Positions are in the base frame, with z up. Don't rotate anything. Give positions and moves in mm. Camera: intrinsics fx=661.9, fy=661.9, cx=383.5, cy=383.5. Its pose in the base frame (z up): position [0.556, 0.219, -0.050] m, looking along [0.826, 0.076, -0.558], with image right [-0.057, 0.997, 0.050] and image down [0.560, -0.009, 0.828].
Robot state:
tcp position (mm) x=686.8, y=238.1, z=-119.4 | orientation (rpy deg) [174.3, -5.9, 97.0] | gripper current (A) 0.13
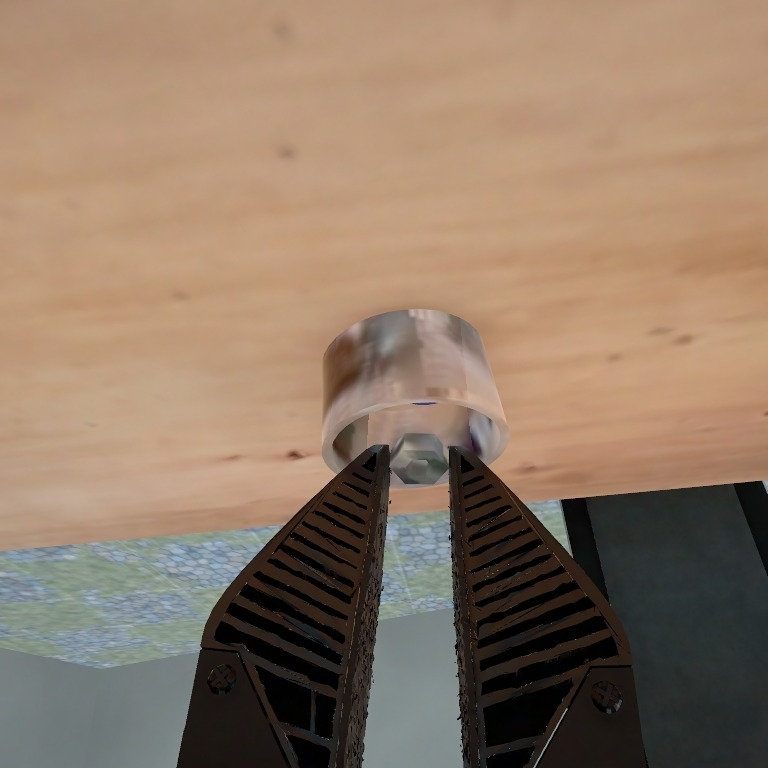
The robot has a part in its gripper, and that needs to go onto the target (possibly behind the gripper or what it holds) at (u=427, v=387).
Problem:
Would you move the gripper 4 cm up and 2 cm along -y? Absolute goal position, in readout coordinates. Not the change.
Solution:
x=686.8, y=218.1, z=-79.4
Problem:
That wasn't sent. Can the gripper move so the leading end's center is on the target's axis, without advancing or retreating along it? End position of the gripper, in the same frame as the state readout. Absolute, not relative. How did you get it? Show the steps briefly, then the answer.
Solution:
Now at x=686.8, y=238.1, z=-119.4
Move by x=0.3, y=3.4, z=0.0
x: 686.8 + 0.3 = 687.1
y: 238.1 + 3.4 = 241.5
z: -119.4 + 0.0 = -119.4
Final answer: x=687.1, y=241.5, z=-119.4
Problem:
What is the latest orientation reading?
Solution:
[174.3, -5.9, 97.0]
